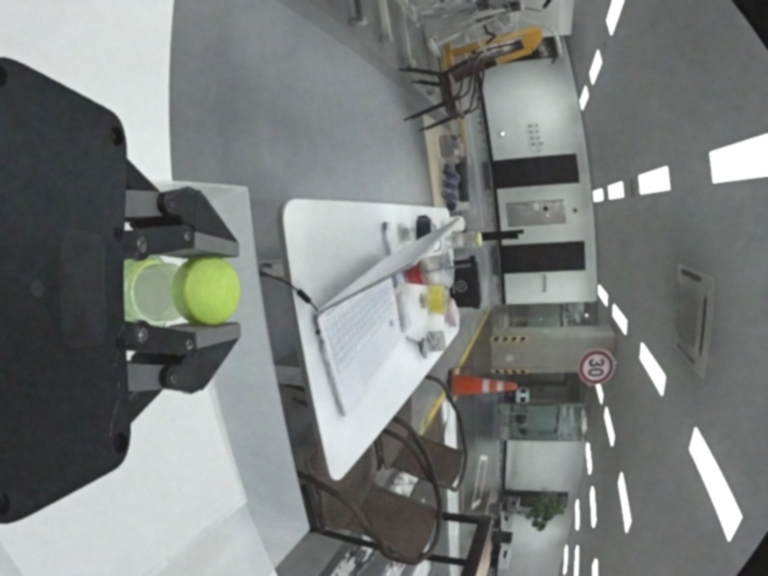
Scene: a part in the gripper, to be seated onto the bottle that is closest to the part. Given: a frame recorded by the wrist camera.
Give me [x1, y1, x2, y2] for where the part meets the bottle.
[120, 200, 260, 340]
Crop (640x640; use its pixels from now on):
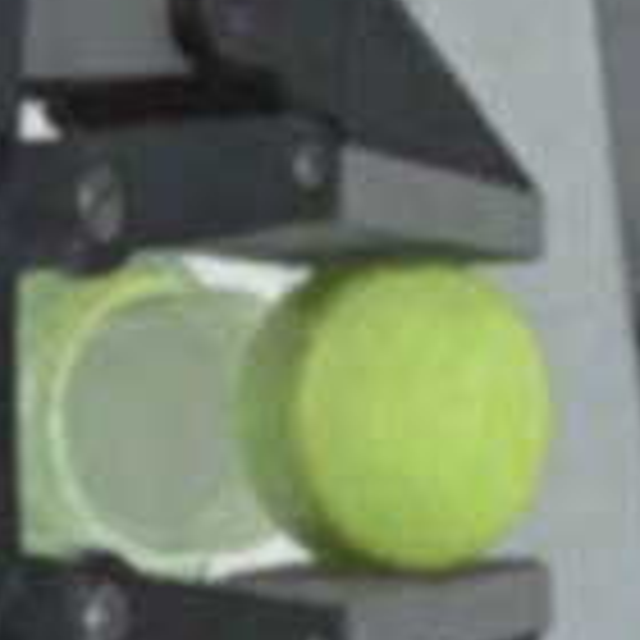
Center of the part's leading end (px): (368, 414)
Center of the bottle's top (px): (226, 420)
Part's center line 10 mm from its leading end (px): (418, 413)
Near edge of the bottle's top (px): (115, 426)
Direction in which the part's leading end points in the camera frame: [-0.84, 0.02, 0.54]
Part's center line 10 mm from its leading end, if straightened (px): (432, 411)
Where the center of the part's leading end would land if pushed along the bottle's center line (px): (320, 417)

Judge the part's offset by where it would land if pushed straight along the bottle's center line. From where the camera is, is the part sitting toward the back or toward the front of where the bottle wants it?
back

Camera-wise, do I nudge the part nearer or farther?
nearer

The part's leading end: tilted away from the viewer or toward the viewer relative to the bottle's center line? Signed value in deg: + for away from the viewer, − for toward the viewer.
9

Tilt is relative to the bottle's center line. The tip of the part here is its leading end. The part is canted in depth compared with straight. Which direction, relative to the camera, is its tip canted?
Away from the camera
